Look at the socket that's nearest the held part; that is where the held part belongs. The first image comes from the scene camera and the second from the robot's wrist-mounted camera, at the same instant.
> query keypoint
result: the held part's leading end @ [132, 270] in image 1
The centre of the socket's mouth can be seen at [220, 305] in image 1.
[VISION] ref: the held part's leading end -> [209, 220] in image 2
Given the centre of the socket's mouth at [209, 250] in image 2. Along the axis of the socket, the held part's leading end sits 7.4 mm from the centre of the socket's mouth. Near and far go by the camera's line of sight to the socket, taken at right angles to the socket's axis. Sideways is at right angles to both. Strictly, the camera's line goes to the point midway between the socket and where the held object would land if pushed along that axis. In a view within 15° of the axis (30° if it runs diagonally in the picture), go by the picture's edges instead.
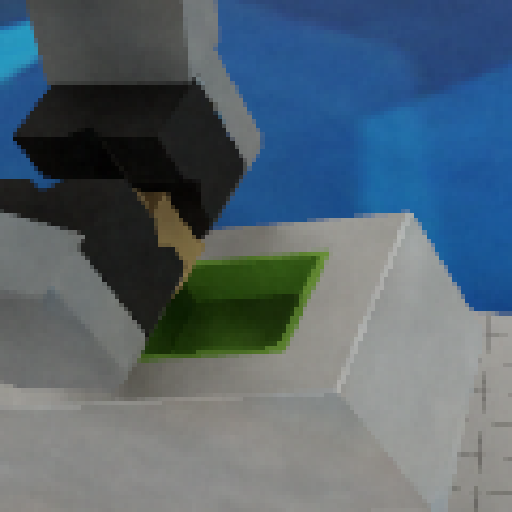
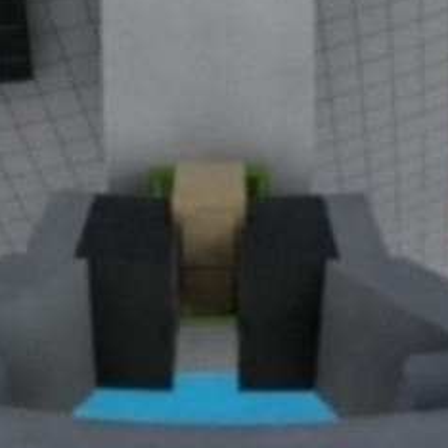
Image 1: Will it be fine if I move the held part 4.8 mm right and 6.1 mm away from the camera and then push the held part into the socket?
Not yet. That move goes the wrong way. Swing the held part's back end 2 deg left and 4 deg away from the camera, pivoting on its leading end. Shift the held part 4.8 mm right and 6.1 mm toward the camera. Then guide it straight in.
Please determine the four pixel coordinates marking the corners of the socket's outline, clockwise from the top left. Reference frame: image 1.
[169, 268], [319, 255], [277, 346], [116, 357]
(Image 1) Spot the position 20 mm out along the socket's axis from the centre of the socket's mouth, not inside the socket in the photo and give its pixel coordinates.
[125, 193]
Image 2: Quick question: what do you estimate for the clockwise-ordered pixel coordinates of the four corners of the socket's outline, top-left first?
[154, 176], [262, 174], [261, 316], [158, 317]
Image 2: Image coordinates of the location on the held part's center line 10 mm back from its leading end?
[208, 260]
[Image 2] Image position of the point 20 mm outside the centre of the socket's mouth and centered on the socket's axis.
[209, 324]
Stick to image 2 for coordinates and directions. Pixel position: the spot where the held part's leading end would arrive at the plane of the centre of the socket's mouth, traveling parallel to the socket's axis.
[209, 198]
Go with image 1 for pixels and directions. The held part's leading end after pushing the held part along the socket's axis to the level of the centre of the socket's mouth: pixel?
[166, 308]
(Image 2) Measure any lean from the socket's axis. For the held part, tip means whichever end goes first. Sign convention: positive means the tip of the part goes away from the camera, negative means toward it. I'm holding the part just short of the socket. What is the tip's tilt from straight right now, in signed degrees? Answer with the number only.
-5
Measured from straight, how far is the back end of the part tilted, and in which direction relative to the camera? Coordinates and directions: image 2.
5°, away from the camera
